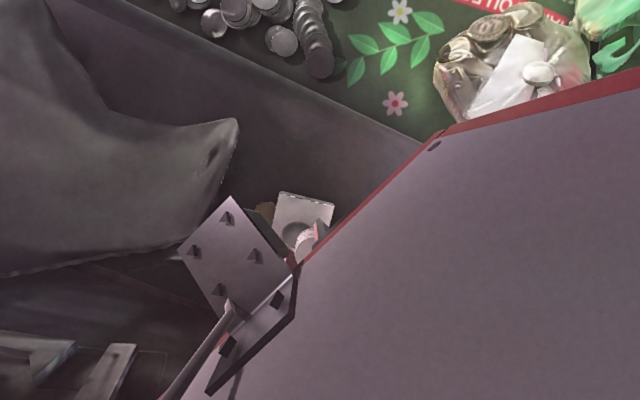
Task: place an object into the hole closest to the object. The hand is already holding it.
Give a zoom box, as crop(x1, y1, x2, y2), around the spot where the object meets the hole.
crop(260, 210, 370, 320)
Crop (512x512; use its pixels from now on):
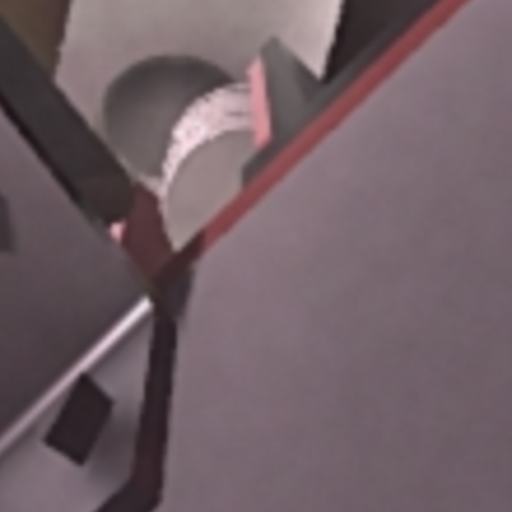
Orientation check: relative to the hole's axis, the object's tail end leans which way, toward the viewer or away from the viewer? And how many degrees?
0°
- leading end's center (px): (244, 158)
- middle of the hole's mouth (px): (173, 130)
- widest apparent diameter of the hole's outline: 161 px
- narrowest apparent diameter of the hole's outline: 152 px
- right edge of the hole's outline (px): (253, 141)
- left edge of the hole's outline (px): (92, 120)
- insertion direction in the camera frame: [-0.02, -0.14, 0.99]
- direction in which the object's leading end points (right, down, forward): [-0.04, -0.14, 0.99]
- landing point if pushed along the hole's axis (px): (244, 144)
